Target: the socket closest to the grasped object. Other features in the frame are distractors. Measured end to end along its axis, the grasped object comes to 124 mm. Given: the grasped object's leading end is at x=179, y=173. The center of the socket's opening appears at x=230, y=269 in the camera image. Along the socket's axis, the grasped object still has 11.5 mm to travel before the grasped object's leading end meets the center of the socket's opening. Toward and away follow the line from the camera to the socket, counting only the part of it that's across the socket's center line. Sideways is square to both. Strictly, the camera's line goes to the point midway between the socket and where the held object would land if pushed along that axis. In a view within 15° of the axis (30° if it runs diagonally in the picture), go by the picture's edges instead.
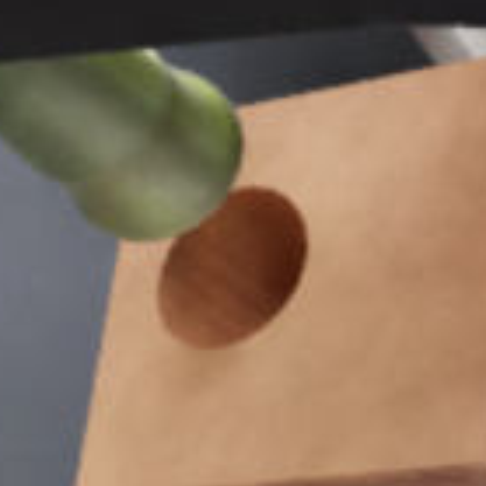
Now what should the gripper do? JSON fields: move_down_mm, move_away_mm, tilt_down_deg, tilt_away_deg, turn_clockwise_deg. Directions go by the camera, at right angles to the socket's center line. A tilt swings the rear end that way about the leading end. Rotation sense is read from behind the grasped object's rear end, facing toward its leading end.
{"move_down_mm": 2.8, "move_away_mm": 3.2, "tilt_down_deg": 1, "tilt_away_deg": 2, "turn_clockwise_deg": 0}
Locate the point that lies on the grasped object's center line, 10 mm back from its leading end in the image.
x=80, y=94
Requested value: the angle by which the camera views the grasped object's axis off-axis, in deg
46
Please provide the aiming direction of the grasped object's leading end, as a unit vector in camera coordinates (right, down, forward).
[0.54, 0.28, 0.80]
